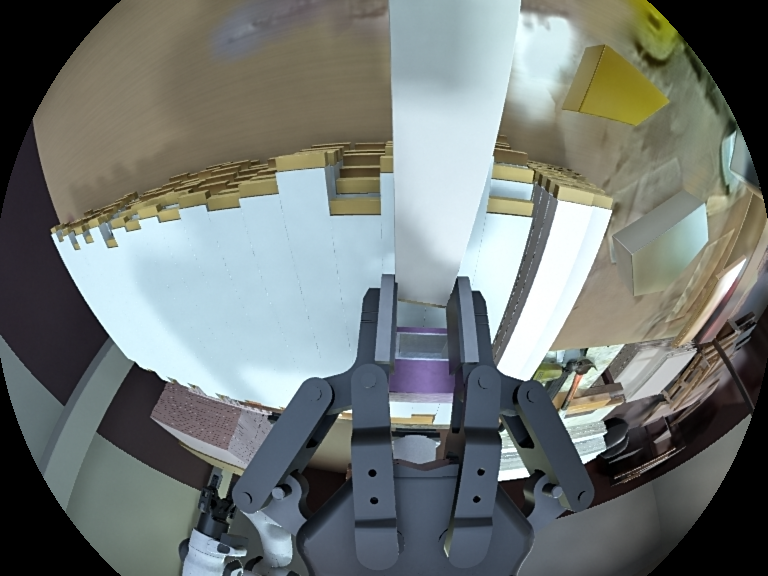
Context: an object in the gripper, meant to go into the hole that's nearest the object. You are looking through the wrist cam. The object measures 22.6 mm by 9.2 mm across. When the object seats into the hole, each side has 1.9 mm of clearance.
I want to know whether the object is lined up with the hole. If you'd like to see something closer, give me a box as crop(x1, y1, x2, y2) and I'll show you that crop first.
crop(260, 190, 500, 430)
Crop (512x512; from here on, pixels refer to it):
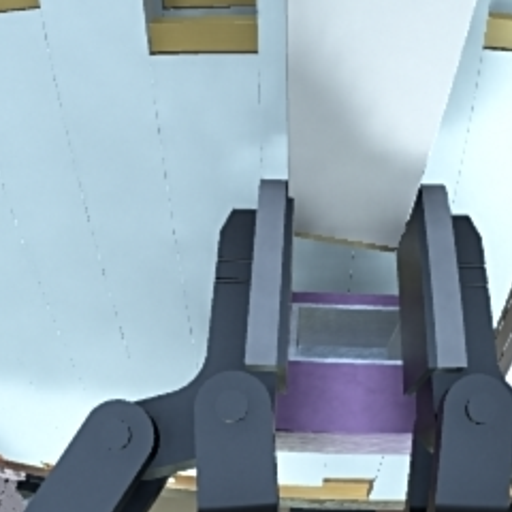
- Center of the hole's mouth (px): [352, 333]
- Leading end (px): [343, 235]
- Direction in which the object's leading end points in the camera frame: [0.04, 0.52, 0.85]
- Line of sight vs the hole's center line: 19°
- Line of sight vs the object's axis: 29°
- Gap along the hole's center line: 21.9 mm
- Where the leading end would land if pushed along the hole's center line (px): [337, 277]
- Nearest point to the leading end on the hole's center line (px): [362, 299]
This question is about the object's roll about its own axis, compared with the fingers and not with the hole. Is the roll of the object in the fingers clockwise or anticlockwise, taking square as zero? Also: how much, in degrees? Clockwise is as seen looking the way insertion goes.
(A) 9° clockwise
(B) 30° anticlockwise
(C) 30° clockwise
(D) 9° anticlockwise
A
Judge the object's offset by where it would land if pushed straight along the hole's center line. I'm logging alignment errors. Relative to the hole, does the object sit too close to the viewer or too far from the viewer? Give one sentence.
It sits too far from the viewer.
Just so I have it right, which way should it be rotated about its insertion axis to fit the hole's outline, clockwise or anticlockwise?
Anticlockwise
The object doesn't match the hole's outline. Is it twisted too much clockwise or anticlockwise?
clockwise
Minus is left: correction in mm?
6.5 mm
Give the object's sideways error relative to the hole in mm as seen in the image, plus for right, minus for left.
-6.5 mm
